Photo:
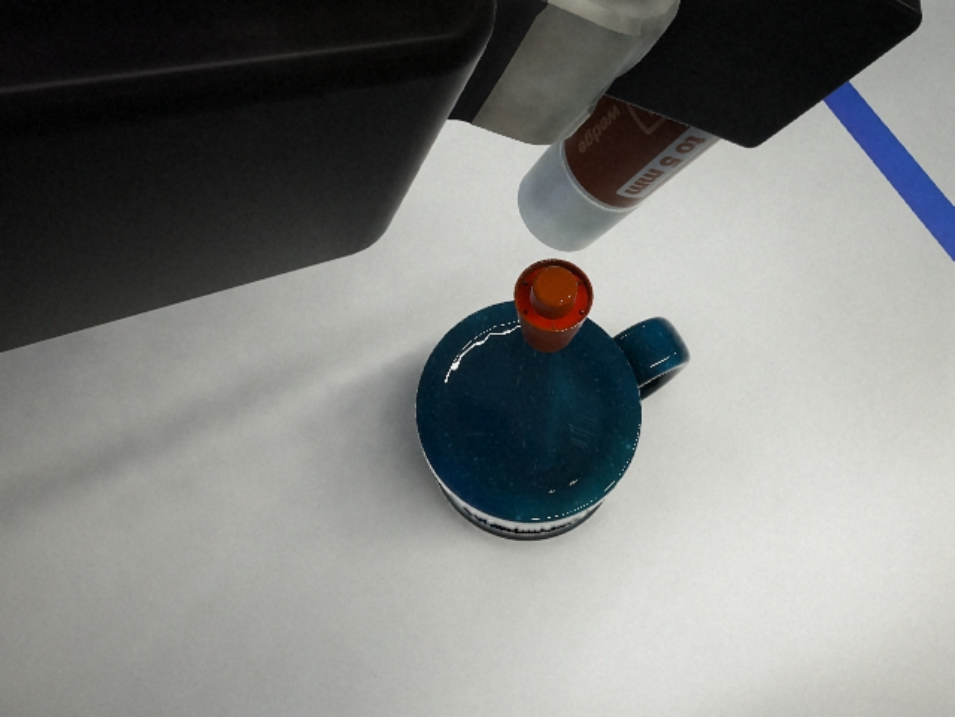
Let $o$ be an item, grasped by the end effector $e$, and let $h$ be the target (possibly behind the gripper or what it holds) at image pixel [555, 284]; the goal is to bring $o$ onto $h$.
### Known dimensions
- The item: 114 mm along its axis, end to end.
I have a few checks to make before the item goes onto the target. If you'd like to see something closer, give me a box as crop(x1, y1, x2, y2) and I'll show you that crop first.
crop(420, 100, 680, 360)
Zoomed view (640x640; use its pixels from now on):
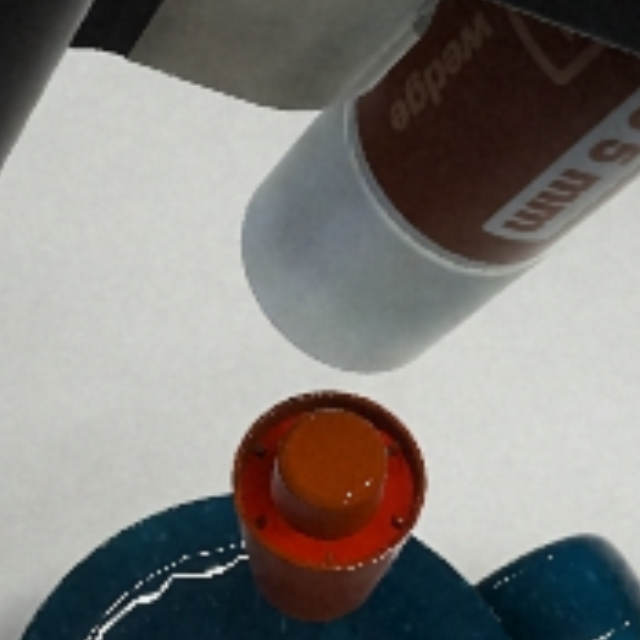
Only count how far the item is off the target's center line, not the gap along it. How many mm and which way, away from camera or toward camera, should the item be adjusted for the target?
3 mm toward the camera.
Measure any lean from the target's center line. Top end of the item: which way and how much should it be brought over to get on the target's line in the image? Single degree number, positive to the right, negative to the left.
-24°
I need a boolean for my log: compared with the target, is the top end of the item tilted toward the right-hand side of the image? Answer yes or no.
yes
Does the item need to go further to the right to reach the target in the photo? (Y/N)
Y
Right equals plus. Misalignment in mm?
-2 mm
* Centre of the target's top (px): (333, 454)
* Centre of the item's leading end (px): (344, 266)
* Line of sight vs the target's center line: 25 degrees
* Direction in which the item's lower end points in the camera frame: [-0.37, 0.25, 0.89]
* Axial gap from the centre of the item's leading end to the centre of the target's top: 27 mm
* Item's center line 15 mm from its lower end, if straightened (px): (363, 148)
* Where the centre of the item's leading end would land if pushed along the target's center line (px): (320, 421)
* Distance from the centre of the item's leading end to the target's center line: 4 mm
